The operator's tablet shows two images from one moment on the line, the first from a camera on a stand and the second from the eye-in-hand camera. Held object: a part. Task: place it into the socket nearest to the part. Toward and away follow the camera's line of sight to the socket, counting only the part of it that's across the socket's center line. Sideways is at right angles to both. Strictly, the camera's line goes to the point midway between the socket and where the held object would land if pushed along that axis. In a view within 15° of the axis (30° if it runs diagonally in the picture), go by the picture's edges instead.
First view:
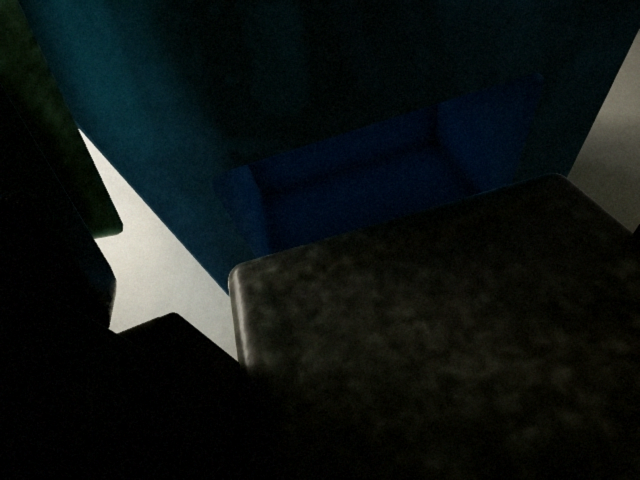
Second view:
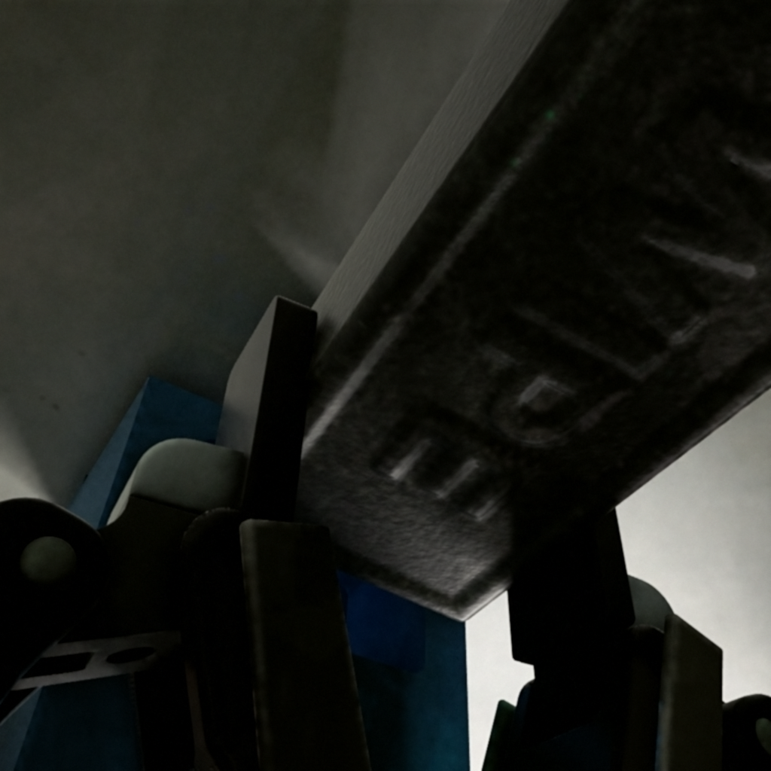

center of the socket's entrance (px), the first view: (382, 203)
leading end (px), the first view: (392, 271)
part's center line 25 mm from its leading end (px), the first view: (472, 427)
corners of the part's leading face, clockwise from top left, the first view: (223, 261), (558, 163), (494, 277), (274, 347)
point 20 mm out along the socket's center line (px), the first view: (428, 295)
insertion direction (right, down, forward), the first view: [-0.21, -0.74, 0.64]
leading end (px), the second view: (355, 507)
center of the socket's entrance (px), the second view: (312, 554)
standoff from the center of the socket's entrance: 11.2 mm
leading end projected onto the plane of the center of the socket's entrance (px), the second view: (326, 534)
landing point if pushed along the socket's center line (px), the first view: (372, 226)
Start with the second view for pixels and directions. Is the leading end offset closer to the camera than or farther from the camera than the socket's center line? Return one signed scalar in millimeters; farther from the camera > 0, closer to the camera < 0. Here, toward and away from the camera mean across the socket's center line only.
5.7
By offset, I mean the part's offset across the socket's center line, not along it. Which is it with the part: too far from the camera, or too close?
Too far from the camera, 5.7 mm.
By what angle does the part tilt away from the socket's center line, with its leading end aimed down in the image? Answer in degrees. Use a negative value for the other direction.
4
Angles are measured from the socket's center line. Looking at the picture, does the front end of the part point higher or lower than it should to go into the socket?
lower
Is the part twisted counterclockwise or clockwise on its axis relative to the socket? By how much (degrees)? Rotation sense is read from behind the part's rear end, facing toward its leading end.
clockwise, 6°
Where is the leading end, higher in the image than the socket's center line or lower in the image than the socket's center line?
higher
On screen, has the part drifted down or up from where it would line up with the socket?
Up
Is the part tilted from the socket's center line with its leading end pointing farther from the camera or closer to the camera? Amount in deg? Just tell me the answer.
farther, 1°
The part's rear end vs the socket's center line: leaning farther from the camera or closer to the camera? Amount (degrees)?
closer, 1°
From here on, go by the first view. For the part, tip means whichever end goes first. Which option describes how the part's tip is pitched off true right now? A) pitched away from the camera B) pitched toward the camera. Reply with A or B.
B
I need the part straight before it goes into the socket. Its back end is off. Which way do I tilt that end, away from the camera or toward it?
Toward the camera.
